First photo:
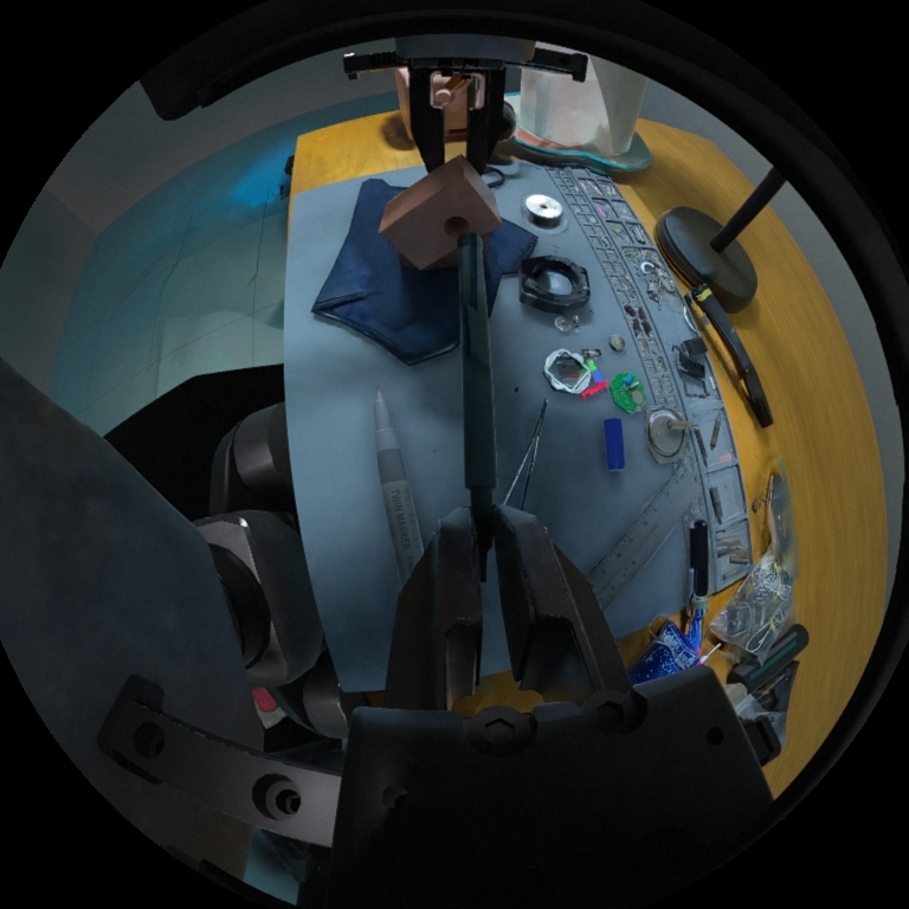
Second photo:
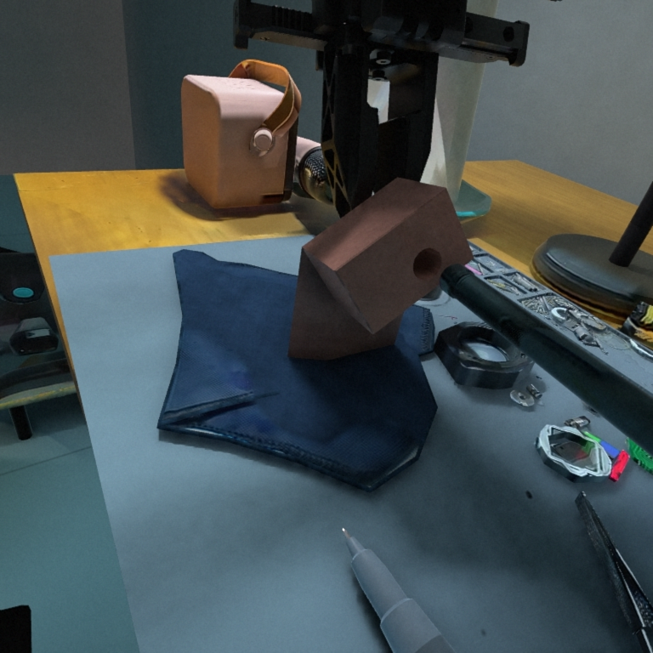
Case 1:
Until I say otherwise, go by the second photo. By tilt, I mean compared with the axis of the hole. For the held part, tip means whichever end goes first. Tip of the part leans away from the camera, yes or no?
No

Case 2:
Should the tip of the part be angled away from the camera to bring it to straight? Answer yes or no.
yes

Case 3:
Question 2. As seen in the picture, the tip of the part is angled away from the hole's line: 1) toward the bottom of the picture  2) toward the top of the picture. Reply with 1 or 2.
2

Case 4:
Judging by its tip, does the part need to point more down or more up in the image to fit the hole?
down

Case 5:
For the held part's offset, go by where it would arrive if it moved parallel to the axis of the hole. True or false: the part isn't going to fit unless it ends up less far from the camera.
True

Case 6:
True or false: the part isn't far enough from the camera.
False
